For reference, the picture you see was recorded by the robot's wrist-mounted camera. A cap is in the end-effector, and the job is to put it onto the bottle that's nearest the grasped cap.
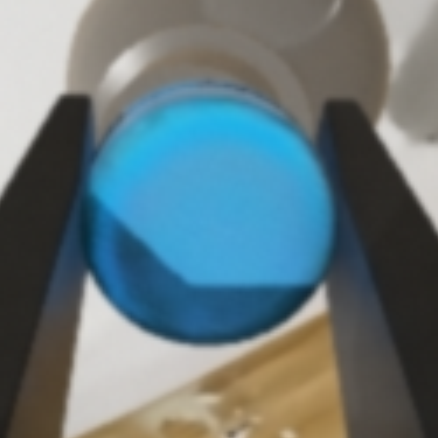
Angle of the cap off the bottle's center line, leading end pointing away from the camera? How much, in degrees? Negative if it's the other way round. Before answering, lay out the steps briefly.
Leading end at (205, 197)
10 mm back along its center line: (209, 216)
If it were straight, that would be at (198, 229)
The difference has a component of 14.3 px towards the camera
At about 7.25 px/mm, that's 14.3 / 7.25 = 2.0 mm
Its back end leans asin(2.0 / 10) = 12° that way, so its leading end points away from the camera
=> 12
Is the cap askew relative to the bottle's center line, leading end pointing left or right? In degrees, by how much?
Left, 5°
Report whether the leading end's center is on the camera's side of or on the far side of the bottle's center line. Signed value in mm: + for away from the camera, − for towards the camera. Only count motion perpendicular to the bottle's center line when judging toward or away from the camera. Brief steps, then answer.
Leading end at (205, 197), bottle at (187, 153)
Gap along the axis ≈ 6.8 mm
Pushed straight on, it lands at (210, 178)
Its miss has a component of 18.7 px away from the camera
Scale that way ≈ 6.55 px/mm
Offset = 18.7 / 6.55 = 2.9 mm
=> 2.9
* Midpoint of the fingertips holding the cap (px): (192, 118)
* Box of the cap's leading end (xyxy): [87, 80, 322, 307]
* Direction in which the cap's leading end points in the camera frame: [-0.07, -0.03, 1.00]
